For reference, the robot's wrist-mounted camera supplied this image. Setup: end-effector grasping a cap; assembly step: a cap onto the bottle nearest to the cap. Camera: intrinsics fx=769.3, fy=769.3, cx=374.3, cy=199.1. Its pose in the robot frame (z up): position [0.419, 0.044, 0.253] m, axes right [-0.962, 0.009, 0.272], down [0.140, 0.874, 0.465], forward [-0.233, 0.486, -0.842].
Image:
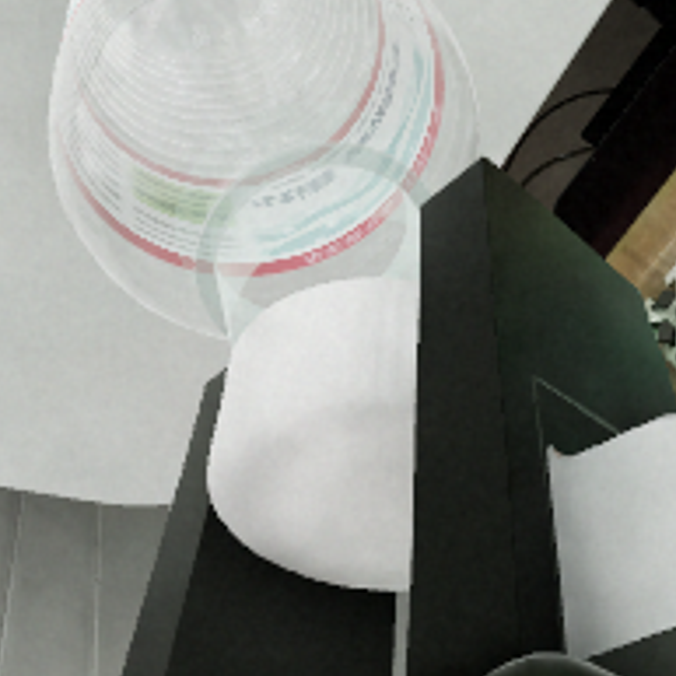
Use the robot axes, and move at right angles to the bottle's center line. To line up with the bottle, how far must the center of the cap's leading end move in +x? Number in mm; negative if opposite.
1

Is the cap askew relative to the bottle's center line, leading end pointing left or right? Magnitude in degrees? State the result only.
20 degrees right

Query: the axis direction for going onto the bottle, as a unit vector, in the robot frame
[0.00, 0.00, -1.00]

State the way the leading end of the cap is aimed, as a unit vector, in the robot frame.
[-0.32, -0.15, -0.94]

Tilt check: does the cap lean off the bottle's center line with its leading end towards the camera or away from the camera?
towards

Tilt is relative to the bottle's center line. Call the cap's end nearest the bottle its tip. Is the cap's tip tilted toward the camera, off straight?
Yes.

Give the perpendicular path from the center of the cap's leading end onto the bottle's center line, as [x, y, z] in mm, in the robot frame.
[0.5, 0.4, 0.0]

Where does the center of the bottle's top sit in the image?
(324, 262)

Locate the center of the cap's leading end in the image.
(385, 392)

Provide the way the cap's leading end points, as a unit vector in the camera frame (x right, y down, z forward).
[0.05, -0.61, 0.79]

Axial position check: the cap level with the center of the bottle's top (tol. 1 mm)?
no

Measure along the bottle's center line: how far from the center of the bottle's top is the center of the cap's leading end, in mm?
22 mm

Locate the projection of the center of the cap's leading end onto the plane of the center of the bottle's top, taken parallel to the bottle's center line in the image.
(329, 258)
